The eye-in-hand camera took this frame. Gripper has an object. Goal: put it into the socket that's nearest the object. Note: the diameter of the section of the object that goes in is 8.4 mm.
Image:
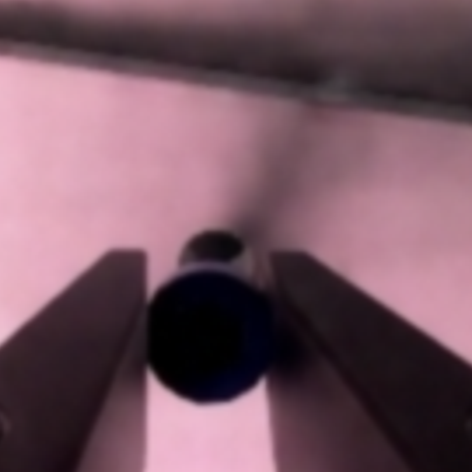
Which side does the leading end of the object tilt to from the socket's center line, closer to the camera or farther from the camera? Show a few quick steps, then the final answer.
If it were straight, the object would be seen about 20° from end-on
It's seen about 8° from end-on
Its rear end leans 20 - 8 = 12° closer to the camera, so its leading end points farther from the camera
So: farther

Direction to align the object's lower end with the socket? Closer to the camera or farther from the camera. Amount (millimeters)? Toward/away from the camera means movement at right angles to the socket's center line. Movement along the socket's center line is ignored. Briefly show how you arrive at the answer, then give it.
Leading end at (211, 290), socket at (215, 265)
Gap along the axis ≈ 1.9 mm
Pushed straight in, it lands at (211, 285)
Its miss has a component of 19.5 px farther from the camera
Scale that way ≈ 7.71 px/mm
Offset = 19.5 / 7.71 = 2.5 mm
So: closer, 2.5 mm

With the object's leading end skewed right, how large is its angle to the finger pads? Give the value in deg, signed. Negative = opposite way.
4

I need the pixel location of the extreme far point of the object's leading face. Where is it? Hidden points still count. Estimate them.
(209, 324)

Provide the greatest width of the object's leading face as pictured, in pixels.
69 px

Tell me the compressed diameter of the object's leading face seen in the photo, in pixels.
66 px

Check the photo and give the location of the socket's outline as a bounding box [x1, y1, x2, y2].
[179, 230, 251, 300]

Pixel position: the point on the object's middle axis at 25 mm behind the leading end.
(209, 327)

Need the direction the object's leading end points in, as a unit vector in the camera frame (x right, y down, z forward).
[0.07, 0.04, 1.00]

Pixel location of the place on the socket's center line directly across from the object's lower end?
(215, 270)
